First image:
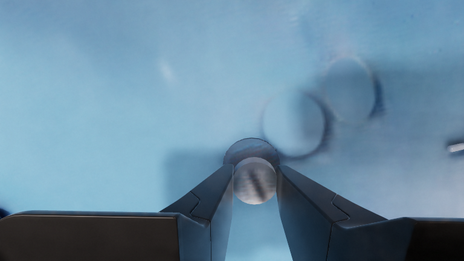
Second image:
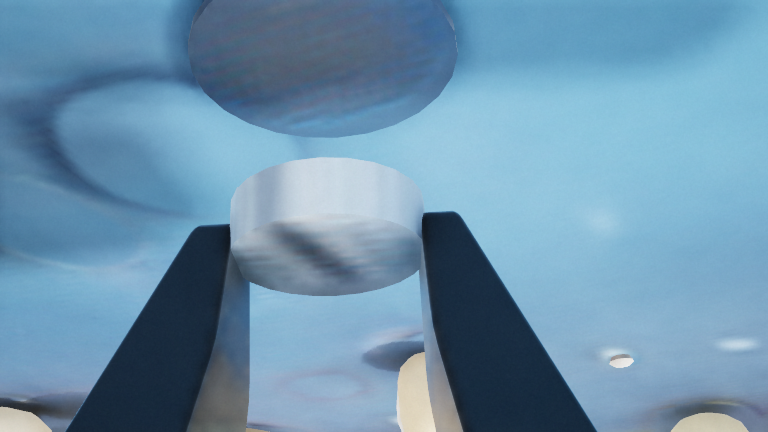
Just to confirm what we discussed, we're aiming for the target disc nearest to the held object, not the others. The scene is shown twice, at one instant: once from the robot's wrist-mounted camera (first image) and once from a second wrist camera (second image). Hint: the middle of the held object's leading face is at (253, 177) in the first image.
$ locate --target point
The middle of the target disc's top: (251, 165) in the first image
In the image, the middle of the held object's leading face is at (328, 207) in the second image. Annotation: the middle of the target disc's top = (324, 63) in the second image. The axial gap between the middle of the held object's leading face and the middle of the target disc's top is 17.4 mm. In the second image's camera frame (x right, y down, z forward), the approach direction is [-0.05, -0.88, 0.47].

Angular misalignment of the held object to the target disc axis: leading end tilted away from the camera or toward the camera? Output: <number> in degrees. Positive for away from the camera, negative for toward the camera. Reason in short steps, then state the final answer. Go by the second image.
Leading end at (328, 207)
10 mm back along its center line: (329, 296)
If it were straight, that would be at (330, 296)
The difference has a component of 0.7 px away from the camera
At about 3.95 px/mm, that's 0.7 / 3.95 = 0.2 mm
Its rear end leans asin(0.2 / 10) = 1° that way, so its leading end points toward the camera
Final answer: -1
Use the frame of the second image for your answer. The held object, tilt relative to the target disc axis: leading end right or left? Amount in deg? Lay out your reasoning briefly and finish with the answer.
Leading end at (328, 207)
10 mm back along its center line: (329, 296)
If it were straight, that would be at (330, 296)
The difference has a component of 0.2 px left
At about 10.17 px/mm, that's 0.2 / 10.17 = 0.0 mm
Its rear end leans asin(0.0 / 10) = 0° that way
Final answer: 0°
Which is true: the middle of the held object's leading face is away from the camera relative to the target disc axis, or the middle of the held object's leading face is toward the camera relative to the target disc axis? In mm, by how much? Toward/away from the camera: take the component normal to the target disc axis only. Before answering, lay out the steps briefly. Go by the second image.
The second image: leading end at (328, 207), target disc at (324, 63)
The first image: leading end at (253, 177), target disc at (251, 165)
Let g be the gap along the axis, d the offset away from the second image's camera, and s the offset to the right in the second image
s ≈ 0.1 mm
In the second image it looks 14.7 mm out along the axis: 0.78 g + 0.63 d = 14.7
In the first image it looks 5.5 mm out along the axis: 0.41 g - 0.89 d - 0.21 s = 5.5
Solving: g = 17.4 mm, d = 1.8 mm
Final answer: 1.8 mm away
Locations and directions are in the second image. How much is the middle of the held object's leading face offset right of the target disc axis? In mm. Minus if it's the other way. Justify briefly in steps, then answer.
Leading end at (328, 207), target disc at (324, 63)
Gap along the axis ≈ 17.4 mm
Pushed straight on, it lands at (325, 74)
Its miss has a component of 0.9 px right
Scale that way ≈ 8.84 px/mm
Offset = 0.9 / 8.84 = 0.1 mm
Final answer: 0.1
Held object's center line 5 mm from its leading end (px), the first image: (254, 182)
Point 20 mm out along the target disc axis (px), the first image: (254, 184)
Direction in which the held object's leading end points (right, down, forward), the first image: [0.01, -0.26, 0.97]
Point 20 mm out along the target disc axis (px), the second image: (327, 220)
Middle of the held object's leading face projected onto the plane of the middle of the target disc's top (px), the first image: (251, 162)
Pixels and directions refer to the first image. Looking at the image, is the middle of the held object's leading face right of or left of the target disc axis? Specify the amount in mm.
0.3 mm right
